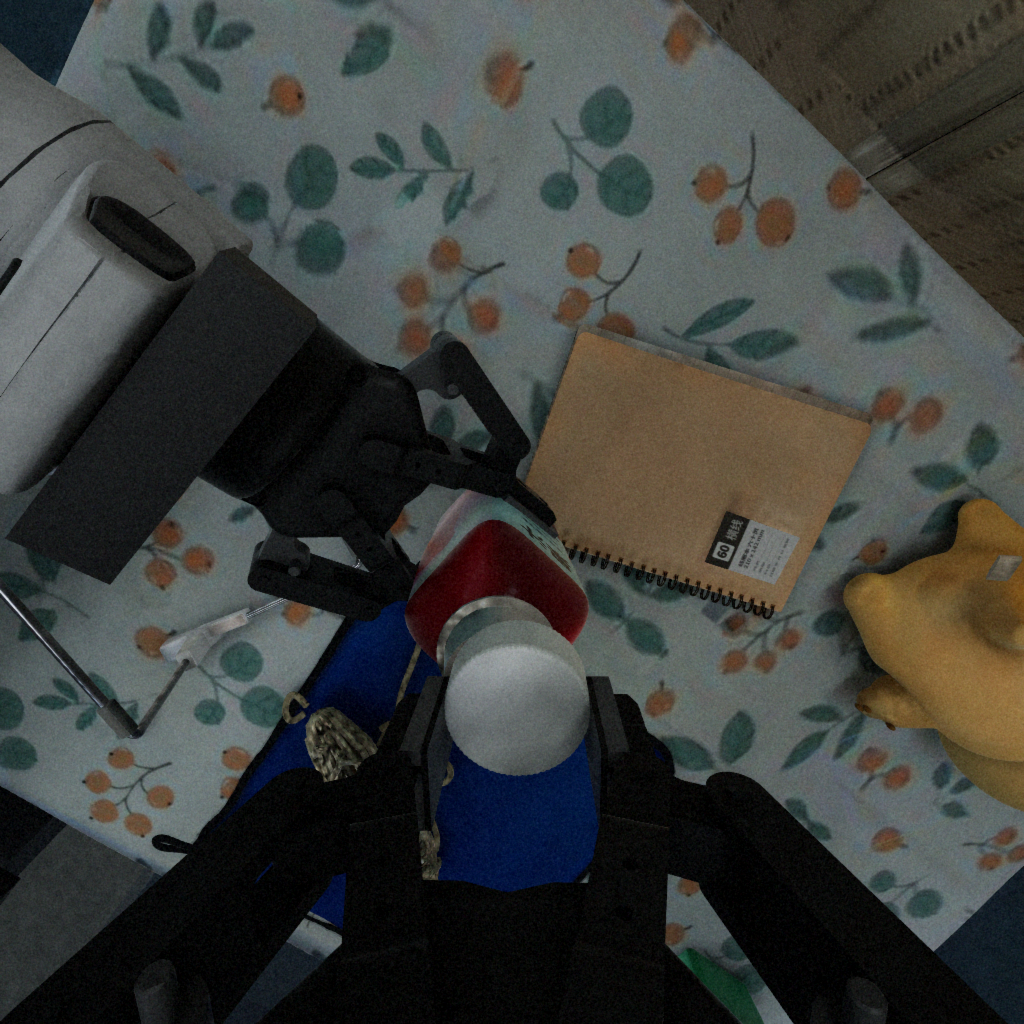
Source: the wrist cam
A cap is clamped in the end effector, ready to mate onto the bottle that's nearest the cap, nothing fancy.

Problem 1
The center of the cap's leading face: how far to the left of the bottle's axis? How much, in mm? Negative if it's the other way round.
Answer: -6.1
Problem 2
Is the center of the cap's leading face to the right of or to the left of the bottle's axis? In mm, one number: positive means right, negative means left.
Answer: 6.1
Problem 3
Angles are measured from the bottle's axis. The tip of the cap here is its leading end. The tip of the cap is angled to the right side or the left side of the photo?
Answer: It is angled to the right side.
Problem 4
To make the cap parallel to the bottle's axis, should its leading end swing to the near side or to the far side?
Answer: Near side
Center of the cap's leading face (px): (518, 682)
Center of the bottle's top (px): (497, 679)
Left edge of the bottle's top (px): (443, 682)
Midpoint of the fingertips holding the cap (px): (517, 714)
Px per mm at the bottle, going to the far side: 2.9
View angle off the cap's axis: 30°
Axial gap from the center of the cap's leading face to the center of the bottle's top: 1.8 mm
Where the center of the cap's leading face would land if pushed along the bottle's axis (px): (517, 679)
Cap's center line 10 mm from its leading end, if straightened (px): (519, 701)
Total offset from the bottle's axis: 6.1 mm
